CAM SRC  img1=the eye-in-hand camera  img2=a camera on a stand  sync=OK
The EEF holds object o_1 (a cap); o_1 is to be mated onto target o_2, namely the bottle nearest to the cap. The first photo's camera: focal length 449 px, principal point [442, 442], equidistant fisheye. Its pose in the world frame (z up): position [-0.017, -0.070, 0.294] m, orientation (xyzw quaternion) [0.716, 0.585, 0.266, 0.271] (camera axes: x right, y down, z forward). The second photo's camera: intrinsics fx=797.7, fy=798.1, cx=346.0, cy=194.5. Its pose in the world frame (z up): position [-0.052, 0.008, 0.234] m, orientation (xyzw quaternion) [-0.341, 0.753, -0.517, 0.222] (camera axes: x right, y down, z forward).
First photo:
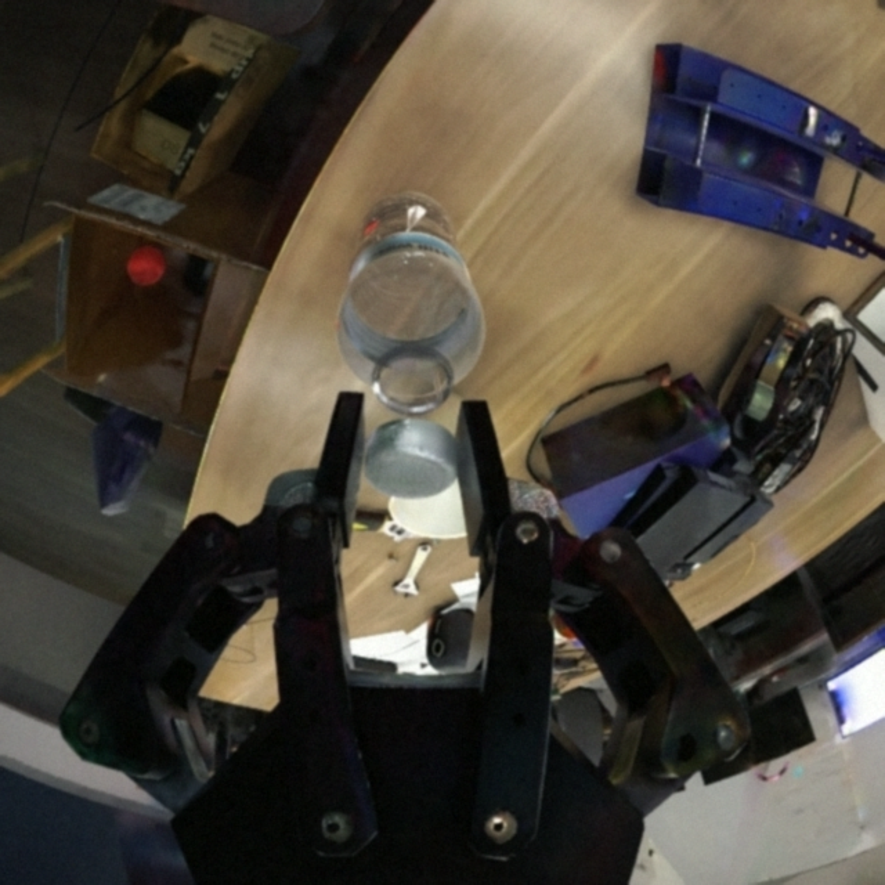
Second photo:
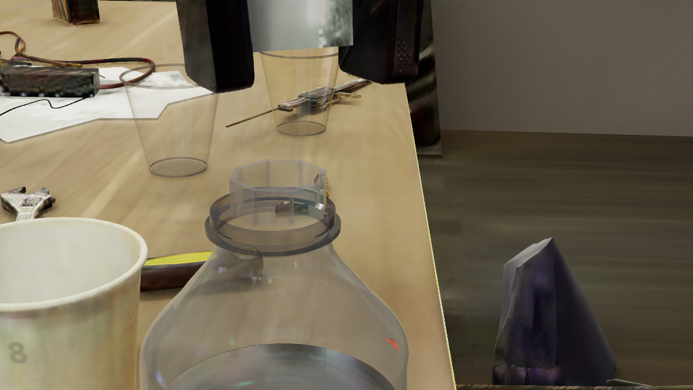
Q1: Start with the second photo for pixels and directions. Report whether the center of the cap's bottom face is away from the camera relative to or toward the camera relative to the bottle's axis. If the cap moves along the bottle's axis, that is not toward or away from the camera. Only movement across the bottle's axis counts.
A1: toward
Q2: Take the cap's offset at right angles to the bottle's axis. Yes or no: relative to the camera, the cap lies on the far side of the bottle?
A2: No
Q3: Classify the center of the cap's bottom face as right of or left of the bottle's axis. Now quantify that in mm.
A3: 2.1 mm right
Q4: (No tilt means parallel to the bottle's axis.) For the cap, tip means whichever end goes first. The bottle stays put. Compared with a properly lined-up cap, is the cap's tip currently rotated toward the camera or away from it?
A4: The tip is rotated 11° toward the camera.
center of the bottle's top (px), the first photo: [411, 397]
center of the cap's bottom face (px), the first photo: [411, 446]
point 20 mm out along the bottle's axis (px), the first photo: [412, 438]
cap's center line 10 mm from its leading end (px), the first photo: [411, 476]
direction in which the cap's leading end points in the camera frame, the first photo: [-0.04, -0.83, 0.56]
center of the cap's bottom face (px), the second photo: [287, 49]
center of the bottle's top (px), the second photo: [278, 174]
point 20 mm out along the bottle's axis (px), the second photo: [277, 83]
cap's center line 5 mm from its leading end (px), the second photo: [285, 23]
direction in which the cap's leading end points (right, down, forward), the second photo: [0.06, 0.98, 0.20]
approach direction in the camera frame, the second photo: [-0.02, 0.93, 0.37]
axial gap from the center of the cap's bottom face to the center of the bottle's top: 27.7 mm
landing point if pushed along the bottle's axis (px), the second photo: [288, 180]
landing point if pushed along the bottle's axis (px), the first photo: [410, 387]
